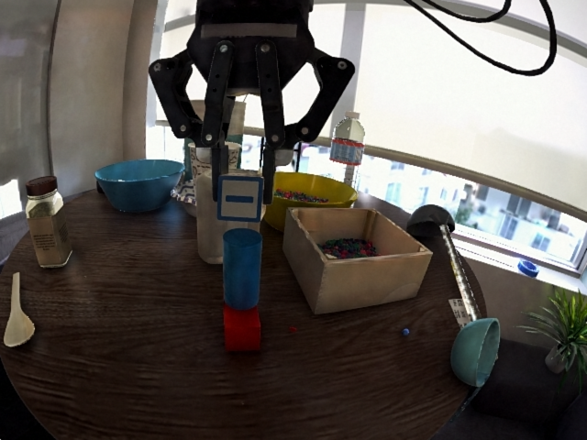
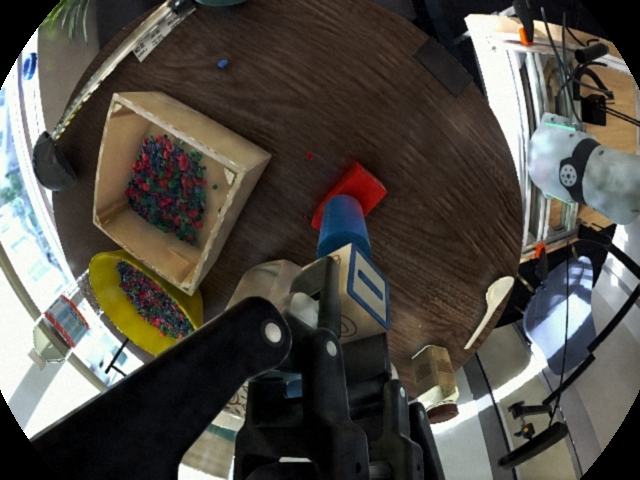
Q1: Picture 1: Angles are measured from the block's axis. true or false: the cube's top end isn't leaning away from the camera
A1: false

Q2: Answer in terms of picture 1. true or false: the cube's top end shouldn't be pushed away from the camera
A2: true
